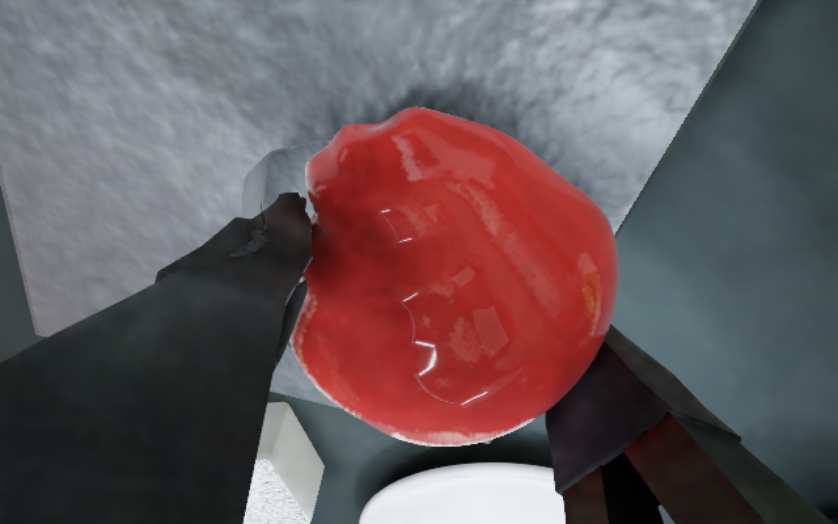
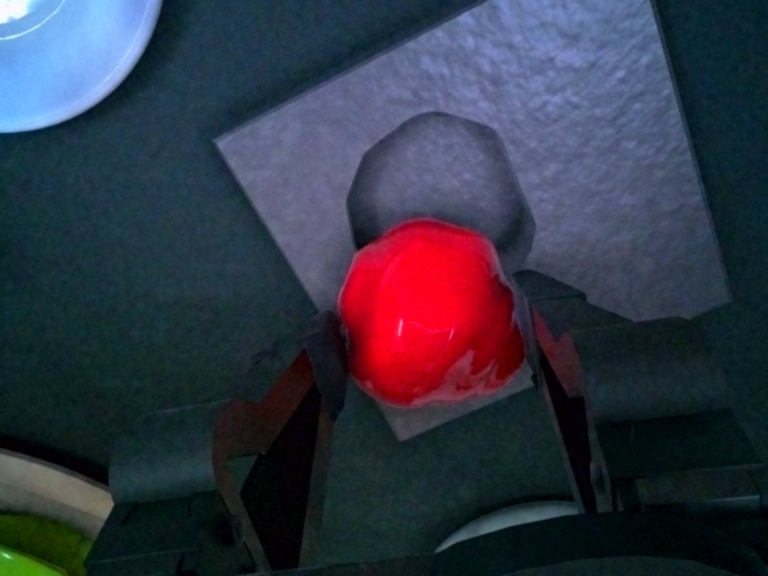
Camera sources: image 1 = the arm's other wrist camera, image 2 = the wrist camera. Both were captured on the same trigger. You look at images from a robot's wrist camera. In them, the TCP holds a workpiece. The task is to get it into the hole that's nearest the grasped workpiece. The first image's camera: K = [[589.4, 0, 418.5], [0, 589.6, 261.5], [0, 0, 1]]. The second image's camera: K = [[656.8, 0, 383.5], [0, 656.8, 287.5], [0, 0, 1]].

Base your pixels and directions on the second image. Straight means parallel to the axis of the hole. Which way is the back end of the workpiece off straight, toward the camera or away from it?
Toward the camera, by 3°.
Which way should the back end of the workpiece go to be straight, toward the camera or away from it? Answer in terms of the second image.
Away from the camera, by 3°.
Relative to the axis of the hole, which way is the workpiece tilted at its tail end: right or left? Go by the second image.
Left
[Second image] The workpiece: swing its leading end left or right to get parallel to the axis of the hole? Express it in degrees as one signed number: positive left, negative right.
+7
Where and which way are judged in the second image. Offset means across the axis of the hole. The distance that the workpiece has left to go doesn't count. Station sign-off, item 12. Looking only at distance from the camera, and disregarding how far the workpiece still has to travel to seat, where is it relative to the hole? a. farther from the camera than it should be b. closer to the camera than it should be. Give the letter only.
a
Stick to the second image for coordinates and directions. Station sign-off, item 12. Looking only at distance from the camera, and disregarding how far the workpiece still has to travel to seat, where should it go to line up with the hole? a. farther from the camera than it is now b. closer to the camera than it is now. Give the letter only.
b
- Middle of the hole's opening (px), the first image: (352, 270)
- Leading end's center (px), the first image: (435, 260)
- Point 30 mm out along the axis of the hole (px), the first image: (317, 391)
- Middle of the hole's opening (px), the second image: (441, 215)
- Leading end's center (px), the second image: (434, 312)
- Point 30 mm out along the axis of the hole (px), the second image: (460, 261)
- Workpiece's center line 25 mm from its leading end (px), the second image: (433, 363)
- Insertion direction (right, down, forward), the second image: [-0.07, -0.46, 0.89]
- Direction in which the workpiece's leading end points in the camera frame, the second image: [0.07, -0.46, 0.89]
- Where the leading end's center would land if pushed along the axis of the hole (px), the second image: (427, 289)
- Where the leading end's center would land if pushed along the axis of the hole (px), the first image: (440, 211)
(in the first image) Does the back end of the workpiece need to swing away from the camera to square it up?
No
